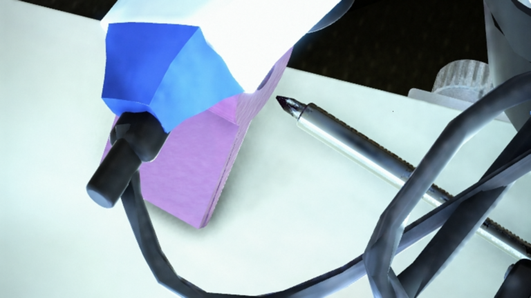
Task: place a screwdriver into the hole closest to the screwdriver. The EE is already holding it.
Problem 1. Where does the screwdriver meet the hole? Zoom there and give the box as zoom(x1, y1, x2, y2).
zoom(230, 20, 360, 150)
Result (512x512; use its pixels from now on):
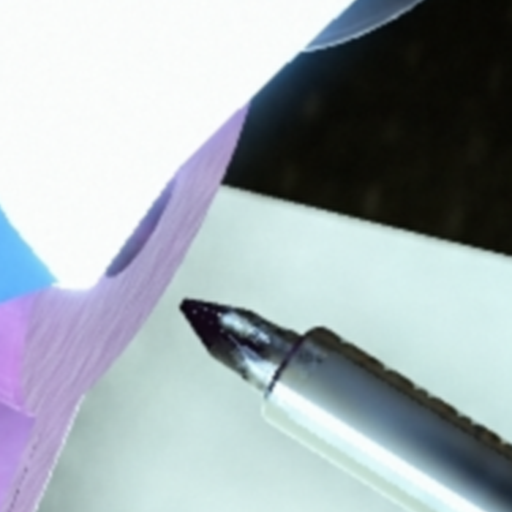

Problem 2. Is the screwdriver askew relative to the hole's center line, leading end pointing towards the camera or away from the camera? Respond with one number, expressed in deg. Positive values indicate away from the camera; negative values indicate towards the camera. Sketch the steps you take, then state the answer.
Leading end at (182, 302)
30 mm back along its center line: (476, 487)
If it were straight, that would be at (490, 461)
The difference has a component of 1.4 px away from the camera
At about 2.21 px/mm, that's 1.4 / 2.21 = 0.6 mm
Its tail end leans asin(0.6 / 30) = 1° that way, so its leading end points towards the camera
Answer: -1

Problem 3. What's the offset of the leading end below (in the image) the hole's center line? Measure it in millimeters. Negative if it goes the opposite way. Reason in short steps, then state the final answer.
Leading end at (182, 302), hole at (143, 206)
Gap along the axis ≈ 6.0 mm
Pushed straight in, it lands at (122, 271)
Its miss has a component of 68.0 px down in the image
Scale that way ≈ 11.74 px/mm
Offset = 68.0 / 11.74 = 5.8 mm
Answer: 5.8

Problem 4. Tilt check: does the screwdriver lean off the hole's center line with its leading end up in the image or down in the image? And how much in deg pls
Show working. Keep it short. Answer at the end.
Leading end at (182, 302)
30 mm back along its center line: (476, 487)
If it were straight, that would be at (490, 461)
The difference has a component of 29.5 px down in the image
At about 11.92 px/mm, that's 29.5 / 11.92 = 2.5 mm
Its tail end leans asin(2.5 / 30) = 5° that way, so its leading end points up in the image
Answer: Up, 5°

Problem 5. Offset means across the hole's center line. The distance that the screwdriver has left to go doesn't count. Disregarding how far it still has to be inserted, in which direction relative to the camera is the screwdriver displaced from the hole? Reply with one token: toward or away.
away

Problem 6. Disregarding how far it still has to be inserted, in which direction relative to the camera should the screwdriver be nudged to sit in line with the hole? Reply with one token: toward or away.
toward

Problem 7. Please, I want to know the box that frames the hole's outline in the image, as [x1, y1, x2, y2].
[102, 135, 184, 276]

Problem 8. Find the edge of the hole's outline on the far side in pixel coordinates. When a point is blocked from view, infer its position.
(161, 216)

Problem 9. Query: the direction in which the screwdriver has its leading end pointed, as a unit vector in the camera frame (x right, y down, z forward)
[-0.82, -0.53, 0.22]

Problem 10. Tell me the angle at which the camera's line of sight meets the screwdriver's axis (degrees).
77°
